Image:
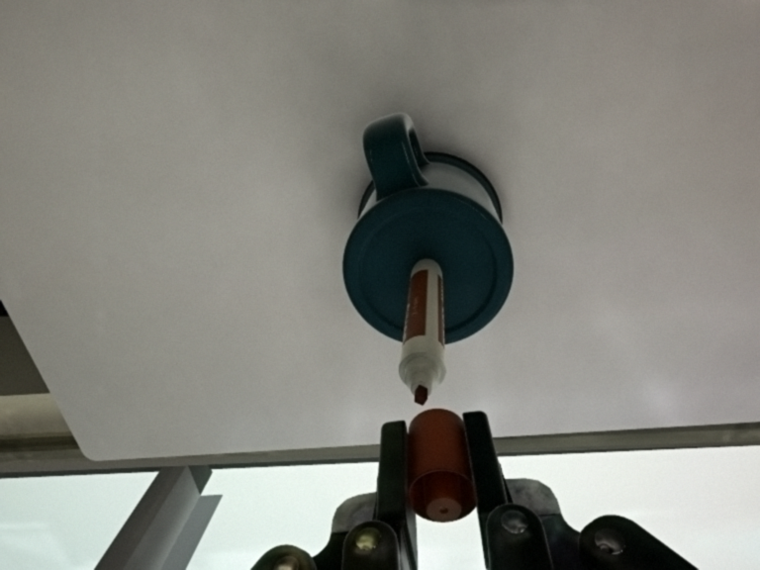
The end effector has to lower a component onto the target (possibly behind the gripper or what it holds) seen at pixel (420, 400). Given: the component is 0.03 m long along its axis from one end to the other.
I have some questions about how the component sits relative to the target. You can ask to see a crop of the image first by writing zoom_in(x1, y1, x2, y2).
zoom_in(360, 350, 540, 530)
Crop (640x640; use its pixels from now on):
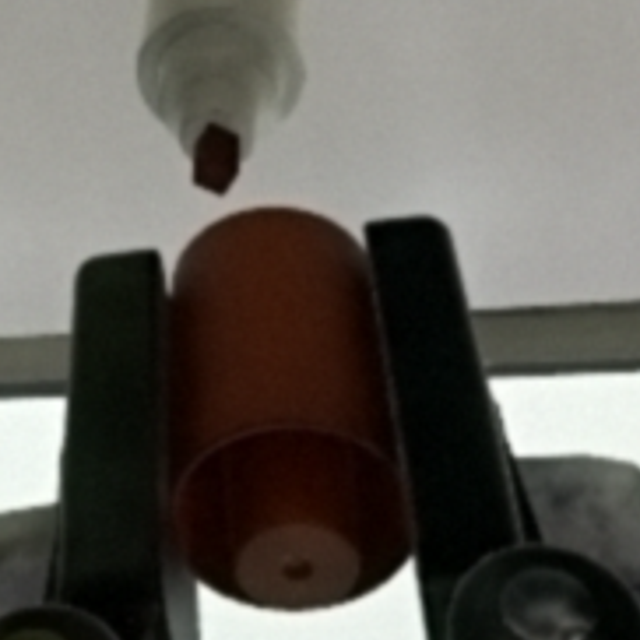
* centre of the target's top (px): (215, 179)
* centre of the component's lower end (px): (273, 288)
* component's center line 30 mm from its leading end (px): (296, 565)
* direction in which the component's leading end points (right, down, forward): [0.05, -0.40, 0.92]
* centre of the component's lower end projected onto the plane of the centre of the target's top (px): (273, 174)
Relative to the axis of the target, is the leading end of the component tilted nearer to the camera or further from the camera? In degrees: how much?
further, 1.3°
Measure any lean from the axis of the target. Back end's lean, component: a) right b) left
a
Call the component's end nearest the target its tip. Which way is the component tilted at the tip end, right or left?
Left
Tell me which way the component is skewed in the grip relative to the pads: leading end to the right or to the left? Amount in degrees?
right, 0.5°
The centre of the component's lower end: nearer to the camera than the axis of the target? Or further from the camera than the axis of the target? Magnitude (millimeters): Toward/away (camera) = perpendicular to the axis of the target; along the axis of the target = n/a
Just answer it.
nearer, 0.8 mm
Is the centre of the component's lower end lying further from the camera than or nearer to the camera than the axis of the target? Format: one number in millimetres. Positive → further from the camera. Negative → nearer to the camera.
-0.8
